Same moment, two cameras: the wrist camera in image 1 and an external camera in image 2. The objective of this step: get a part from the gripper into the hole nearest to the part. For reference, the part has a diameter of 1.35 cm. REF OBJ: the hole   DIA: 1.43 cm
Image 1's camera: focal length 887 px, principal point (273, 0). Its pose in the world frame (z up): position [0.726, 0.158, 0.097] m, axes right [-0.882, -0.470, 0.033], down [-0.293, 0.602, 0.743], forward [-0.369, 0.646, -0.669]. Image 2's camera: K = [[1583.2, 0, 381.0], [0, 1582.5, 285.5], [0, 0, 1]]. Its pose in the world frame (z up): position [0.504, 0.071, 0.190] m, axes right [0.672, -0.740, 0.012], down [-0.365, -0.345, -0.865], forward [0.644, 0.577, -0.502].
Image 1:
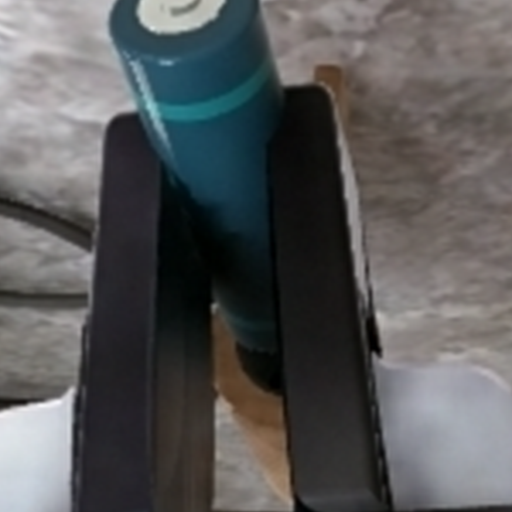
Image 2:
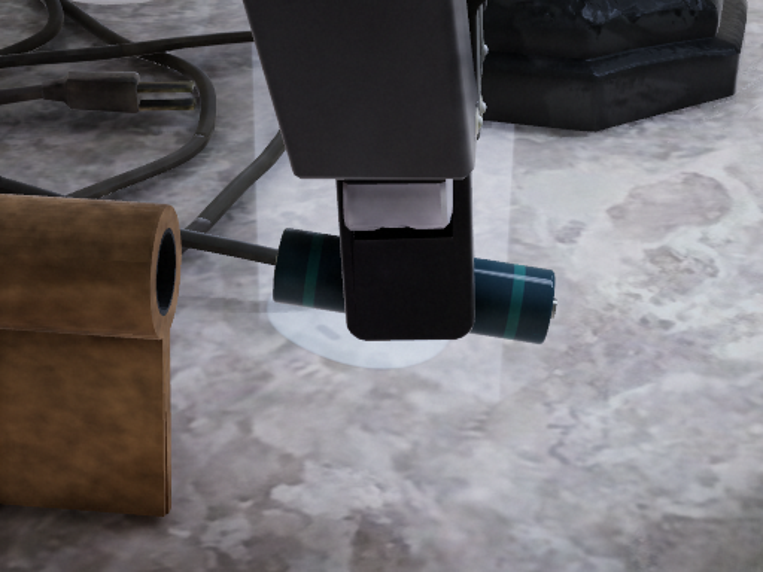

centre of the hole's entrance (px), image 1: (291, 338)
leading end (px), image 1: (276, 302)
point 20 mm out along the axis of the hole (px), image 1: (271, 277)
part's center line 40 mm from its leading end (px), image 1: (205, 77)
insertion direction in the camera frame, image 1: [0.14, 0.66, 0.74]
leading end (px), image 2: (276, 264)
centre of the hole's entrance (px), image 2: (166, 272)
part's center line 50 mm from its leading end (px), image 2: (552, 308)
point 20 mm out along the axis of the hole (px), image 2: (275, 279)
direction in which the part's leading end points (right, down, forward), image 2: [-0.99, -0.16, 0.00]
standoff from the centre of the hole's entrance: 20.4 mm
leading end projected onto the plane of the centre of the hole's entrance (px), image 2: (164, 257)
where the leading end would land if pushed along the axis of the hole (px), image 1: (296, 362)
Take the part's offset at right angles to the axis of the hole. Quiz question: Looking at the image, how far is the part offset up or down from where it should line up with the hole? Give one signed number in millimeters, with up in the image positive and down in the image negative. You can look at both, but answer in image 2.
+2.6 mm
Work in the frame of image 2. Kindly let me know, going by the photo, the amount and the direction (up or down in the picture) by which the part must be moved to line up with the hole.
Down, 2.6 mm
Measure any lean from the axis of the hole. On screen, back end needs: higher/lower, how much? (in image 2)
Higher, 5°
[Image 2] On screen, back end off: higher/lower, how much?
Lower, 5°
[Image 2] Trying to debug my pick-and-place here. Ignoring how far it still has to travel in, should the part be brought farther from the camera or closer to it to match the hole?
Farther
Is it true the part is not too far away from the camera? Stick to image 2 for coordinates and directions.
Yes
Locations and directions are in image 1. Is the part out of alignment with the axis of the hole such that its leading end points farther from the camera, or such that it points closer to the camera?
closer
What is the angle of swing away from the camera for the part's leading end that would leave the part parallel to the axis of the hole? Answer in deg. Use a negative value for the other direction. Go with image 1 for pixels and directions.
+7
